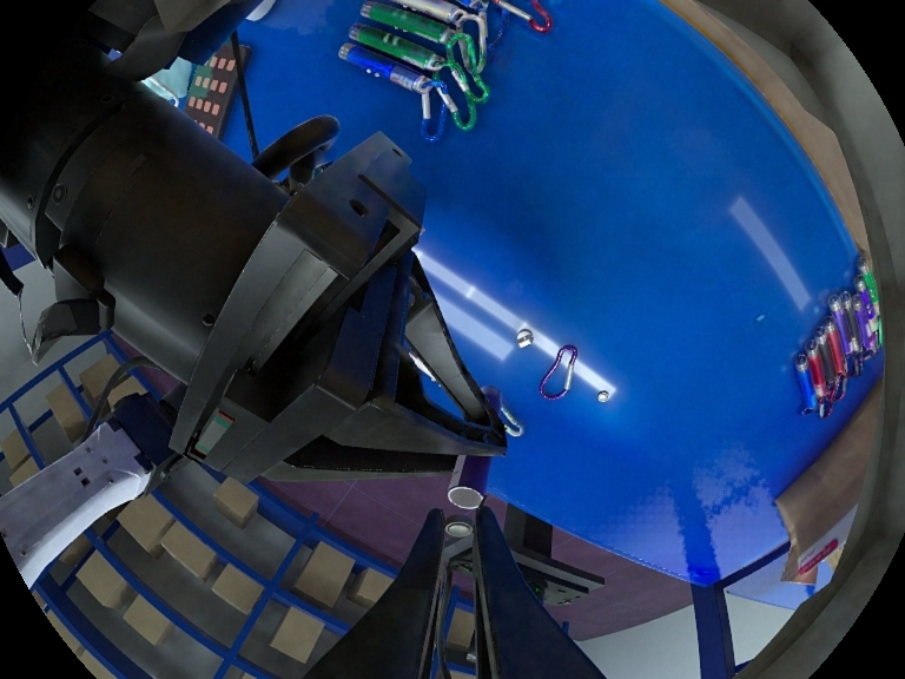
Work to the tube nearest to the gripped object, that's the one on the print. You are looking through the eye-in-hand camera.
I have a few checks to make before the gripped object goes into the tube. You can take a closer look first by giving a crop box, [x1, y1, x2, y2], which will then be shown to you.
[400, 460, 520, 580]
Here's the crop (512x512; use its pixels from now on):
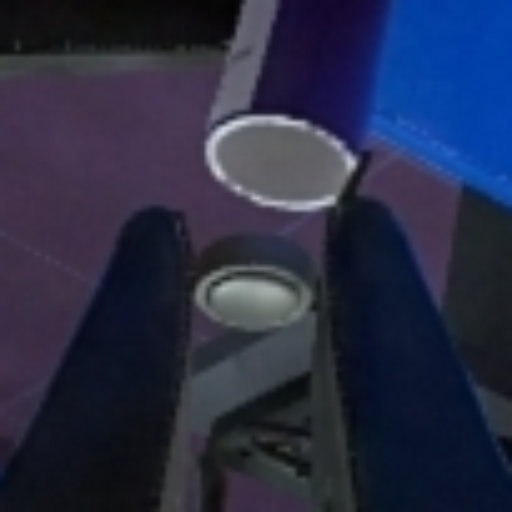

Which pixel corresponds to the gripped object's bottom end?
(254, 265)

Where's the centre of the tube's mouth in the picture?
(281, 163)

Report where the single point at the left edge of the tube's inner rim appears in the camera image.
(215, 146)

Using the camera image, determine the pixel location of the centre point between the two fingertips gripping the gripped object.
(257, 253)

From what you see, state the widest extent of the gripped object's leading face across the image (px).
121 px

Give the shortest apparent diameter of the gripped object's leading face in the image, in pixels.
69 px

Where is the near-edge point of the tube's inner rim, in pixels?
(292, 124)

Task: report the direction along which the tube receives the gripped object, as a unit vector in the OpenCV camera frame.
[0.23, -0.44, 0.87]

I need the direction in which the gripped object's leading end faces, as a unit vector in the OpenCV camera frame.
[0.04, -0.38, 0.92]

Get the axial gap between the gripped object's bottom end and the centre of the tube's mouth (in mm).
12 mm

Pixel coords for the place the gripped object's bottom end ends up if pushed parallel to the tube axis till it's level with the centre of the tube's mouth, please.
(286, 147)

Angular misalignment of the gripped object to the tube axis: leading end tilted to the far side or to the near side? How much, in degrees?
far side, 6°

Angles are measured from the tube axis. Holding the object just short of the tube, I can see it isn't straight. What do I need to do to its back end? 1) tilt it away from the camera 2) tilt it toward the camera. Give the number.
1

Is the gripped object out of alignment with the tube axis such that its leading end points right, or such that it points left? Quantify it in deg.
left, 10°

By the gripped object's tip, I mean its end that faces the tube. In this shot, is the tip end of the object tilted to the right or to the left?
It's tilted to the left.

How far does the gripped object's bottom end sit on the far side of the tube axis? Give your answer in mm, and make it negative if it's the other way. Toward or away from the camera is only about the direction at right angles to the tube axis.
-2
